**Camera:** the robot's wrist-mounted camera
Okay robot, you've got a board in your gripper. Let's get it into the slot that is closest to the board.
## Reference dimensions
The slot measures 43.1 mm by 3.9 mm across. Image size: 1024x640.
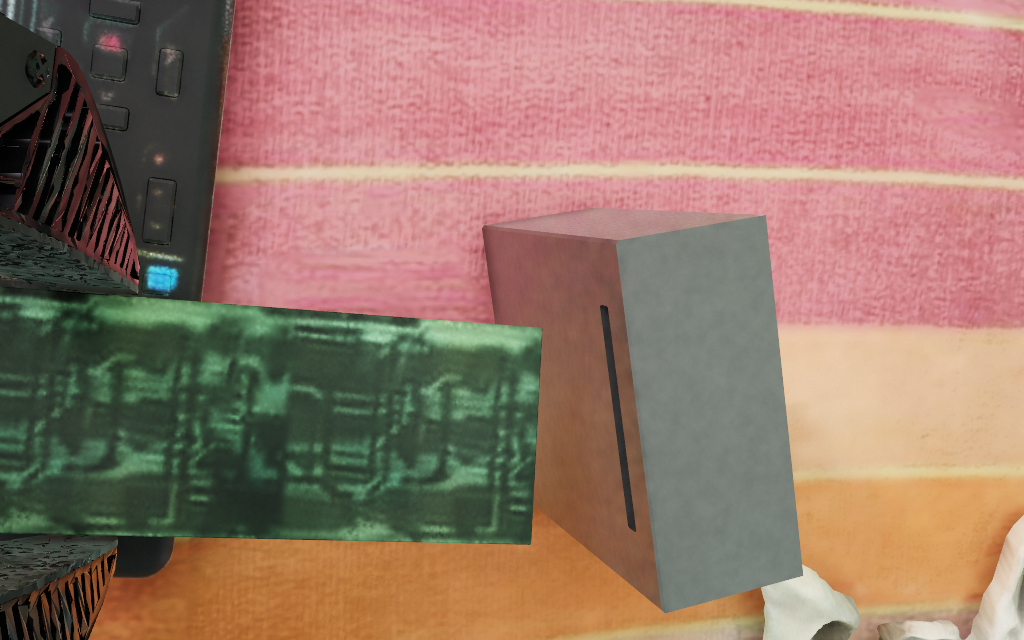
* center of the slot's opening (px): (618, 419)
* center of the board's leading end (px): (536, 435)
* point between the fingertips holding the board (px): (106, 413)
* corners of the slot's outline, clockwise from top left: (599, 304), (607, 306), (636, 533), (628, 527)
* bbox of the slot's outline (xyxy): [599, 304, 636, 533]
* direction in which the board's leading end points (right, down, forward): [0.96, 0.07, 0.27]
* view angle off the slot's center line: 69.7 degrees
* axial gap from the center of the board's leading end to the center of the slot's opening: 14.2 mm
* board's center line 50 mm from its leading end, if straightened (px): (267, 494)
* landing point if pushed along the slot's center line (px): (606, 420)

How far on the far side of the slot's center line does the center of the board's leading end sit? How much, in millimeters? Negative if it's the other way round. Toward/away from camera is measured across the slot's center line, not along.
6.4

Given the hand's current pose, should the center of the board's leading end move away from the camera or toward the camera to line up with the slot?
toward

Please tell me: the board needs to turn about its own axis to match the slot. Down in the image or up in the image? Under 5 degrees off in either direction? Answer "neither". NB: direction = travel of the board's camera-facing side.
down

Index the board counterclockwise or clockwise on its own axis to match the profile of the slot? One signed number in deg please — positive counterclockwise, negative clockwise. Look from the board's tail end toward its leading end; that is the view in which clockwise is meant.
-9.9

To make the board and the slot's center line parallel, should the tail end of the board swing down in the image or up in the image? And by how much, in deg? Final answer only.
down, 14.3 degrees
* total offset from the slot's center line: 6.4 mm
